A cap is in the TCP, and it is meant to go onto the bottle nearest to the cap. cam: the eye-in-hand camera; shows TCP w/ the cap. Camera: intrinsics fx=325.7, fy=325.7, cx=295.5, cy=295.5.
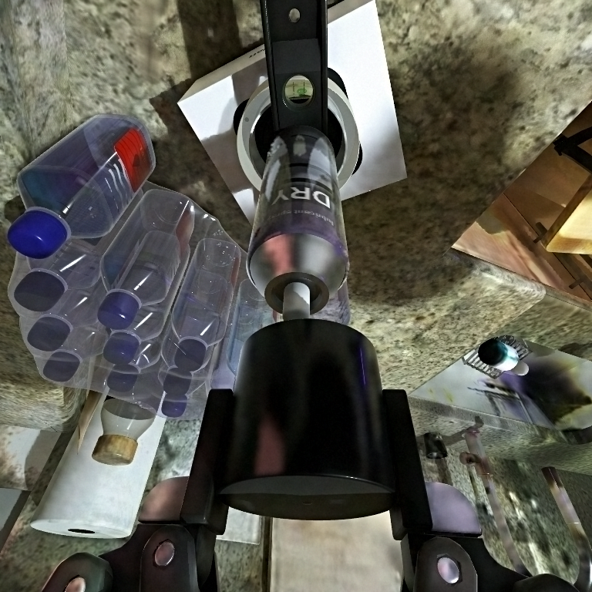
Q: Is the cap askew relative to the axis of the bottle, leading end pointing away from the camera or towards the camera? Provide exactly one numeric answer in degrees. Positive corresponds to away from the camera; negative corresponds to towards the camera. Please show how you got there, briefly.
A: If it were straight, the cap would be seen about 58° from end-on
It's seen about 57° from end-on
Its back end leans 58 - 57 = 1° towards the camera, so its leading end points away from the camera
=> +1
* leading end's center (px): [307, 361]
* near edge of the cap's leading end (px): [309, 318]
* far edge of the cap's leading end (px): [306, 394]
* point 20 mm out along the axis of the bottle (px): [295, 359]
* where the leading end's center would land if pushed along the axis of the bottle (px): [307, 317]
